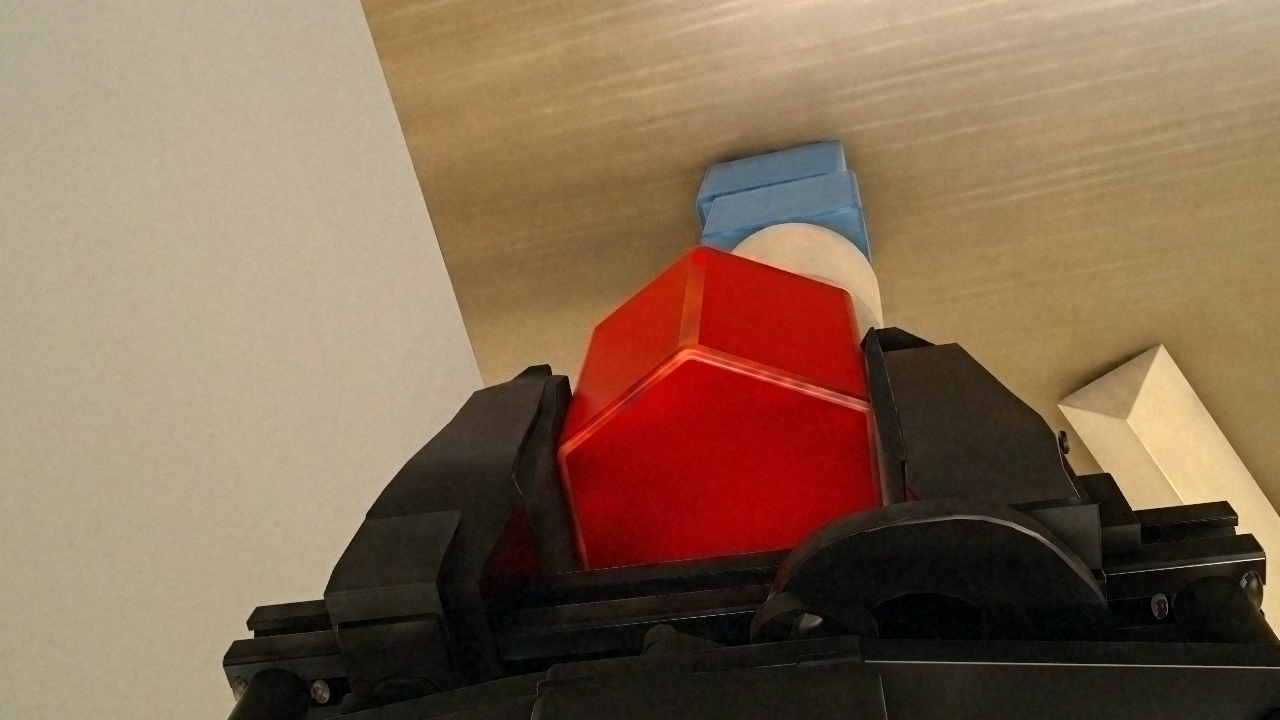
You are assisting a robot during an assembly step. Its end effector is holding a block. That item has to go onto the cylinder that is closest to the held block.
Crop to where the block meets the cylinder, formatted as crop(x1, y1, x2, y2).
crop(450, 110, 950, 610)
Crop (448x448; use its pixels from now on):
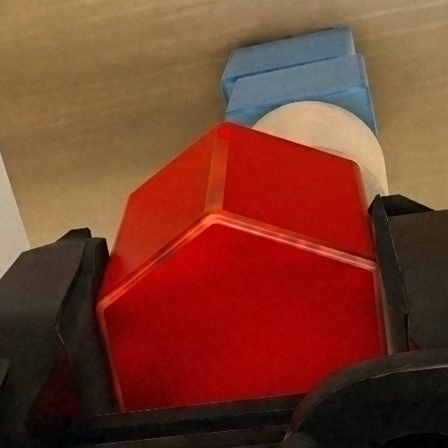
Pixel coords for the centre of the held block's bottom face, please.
x=249, y=239
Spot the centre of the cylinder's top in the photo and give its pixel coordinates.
x=306, y=226
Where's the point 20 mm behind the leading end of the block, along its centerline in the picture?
x=247, y=292
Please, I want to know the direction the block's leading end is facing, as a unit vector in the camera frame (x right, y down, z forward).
[0.09, -0.38, 0.92]
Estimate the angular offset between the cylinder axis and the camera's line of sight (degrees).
22
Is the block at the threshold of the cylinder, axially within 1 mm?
No
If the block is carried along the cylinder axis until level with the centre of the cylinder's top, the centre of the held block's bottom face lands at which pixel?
x=255, y=213
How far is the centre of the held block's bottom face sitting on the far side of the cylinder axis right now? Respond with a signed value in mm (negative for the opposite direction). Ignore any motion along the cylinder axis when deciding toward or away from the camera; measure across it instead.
-1
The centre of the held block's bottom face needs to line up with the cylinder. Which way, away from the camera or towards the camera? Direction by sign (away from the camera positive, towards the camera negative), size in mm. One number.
1
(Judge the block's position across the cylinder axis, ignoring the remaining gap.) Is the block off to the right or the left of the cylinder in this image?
The left
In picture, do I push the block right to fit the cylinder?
Yes
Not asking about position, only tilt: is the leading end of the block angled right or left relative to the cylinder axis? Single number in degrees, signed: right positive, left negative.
-3
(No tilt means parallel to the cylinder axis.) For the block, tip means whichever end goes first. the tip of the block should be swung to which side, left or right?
right
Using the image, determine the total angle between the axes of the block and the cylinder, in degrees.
3
